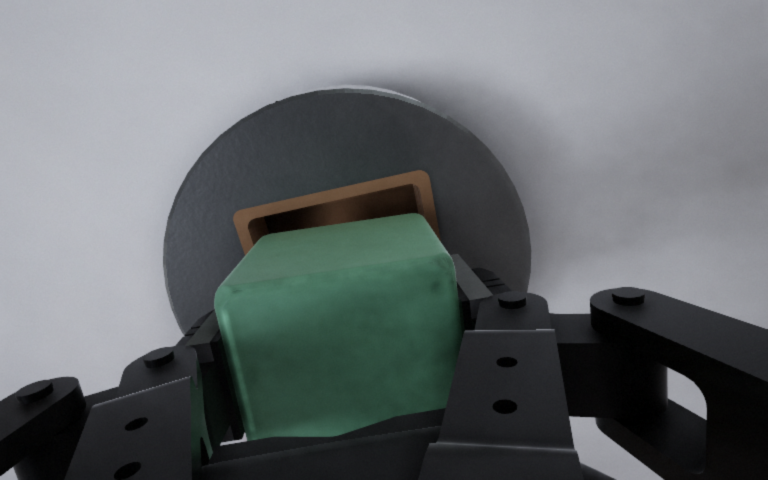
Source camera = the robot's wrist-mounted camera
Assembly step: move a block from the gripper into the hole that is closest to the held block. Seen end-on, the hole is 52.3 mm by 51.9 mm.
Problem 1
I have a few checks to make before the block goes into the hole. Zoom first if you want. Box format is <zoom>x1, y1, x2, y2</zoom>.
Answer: <zoom>90, 40, 530, 480</zoom>
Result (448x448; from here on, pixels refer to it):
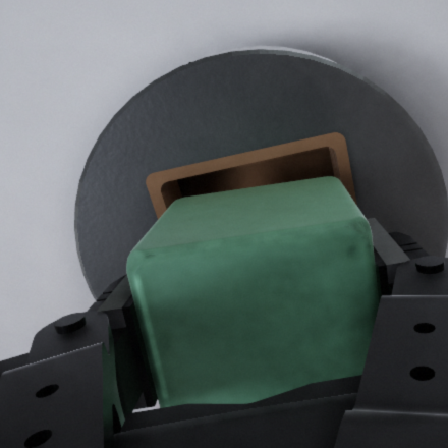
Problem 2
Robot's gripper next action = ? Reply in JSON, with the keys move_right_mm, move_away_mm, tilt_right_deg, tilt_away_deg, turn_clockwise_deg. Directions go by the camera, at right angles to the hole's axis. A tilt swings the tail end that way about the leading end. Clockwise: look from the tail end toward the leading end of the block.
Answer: {"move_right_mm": -0.4, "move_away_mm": -3.3, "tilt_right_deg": 1, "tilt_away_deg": 6, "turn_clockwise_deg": -4}
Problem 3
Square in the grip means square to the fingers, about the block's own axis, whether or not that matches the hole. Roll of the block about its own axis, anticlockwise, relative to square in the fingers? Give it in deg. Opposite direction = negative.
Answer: 0
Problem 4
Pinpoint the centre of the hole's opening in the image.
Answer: [266, 244]
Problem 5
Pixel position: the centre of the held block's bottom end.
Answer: [268, 263]
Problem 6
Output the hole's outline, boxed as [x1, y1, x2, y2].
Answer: [158, 144, 363, 332]
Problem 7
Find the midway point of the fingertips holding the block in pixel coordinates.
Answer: [266, 276]
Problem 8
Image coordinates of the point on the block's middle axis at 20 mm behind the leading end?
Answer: [267, 292]
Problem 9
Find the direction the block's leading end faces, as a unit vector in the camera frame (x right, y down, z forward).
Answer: [-0.05, -0.24, 0.97]
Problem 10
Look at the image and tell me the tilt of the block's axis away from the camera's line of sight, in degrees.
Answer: 21
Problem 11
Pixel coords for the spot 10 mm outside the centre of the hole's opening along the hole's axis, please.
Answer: [267, 259]
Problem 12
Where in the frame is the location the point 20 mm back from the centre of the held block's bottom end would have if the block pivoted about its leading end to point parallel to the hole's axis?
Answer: [269, 299]
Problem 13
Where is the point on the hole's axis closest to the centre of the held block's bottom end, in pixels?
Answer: [267, 253]
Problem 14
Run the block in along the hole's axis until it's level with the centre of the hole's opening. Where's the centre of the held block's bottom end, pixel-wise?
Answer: [268, 254]
